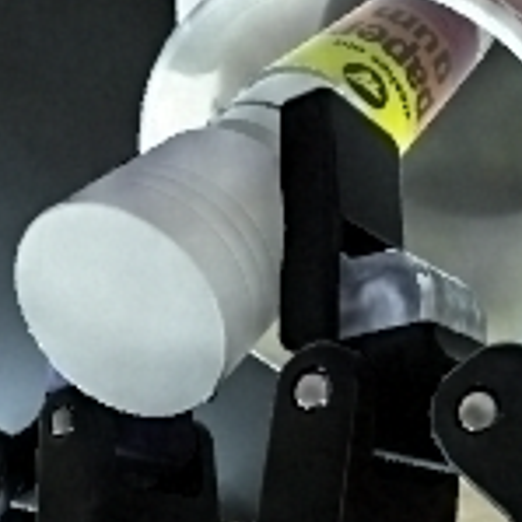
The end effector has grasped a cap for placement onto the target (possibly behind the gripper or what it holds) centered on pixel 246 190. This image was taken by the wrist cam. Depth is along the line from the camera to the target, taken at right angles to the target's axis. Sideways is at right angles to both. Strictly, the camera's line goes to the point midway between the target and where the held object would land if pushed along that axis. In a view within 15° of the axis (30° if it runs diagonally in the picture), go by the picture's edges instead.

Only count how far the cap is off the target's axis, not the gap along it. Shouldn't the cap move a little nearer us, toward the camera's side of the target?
No
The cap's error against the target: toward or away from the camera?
Toward
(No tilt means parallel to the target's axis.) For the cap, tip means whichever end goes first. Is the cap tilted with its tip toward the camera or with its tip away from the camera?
It's tilted 6° with its tip away from the camera.
